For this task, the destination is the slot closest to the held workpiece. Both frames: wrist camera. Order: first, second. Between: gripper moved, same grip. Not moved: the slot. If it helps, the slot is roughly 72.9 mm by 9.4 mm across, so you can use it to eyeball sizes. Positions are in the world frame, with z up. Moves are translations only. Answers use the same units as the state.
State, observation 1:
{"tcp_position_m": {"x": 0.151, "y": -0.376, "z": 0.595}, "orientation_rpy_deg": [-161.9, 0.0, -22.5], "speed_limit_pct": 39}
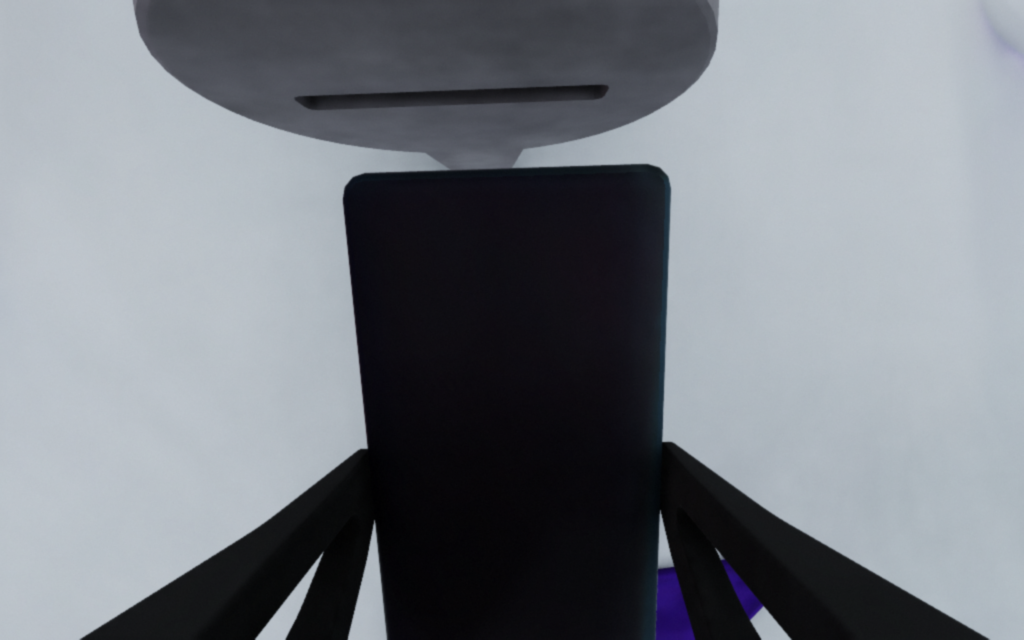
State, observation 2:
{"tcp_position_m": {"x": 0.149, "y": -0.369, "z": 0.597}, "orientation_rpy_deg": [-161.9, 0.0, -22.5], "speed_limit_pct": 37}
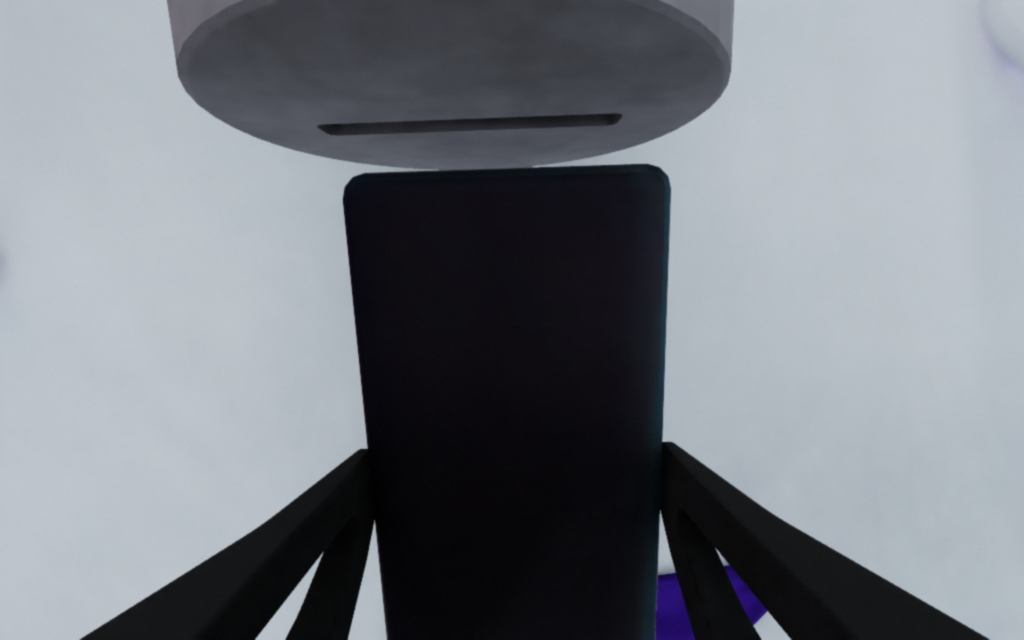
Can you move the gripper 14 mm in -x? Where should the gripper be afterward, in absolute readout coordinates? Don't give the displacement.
{"x": 0.135, "y": -0.369, "z": 0.597}
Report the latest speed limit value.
37%
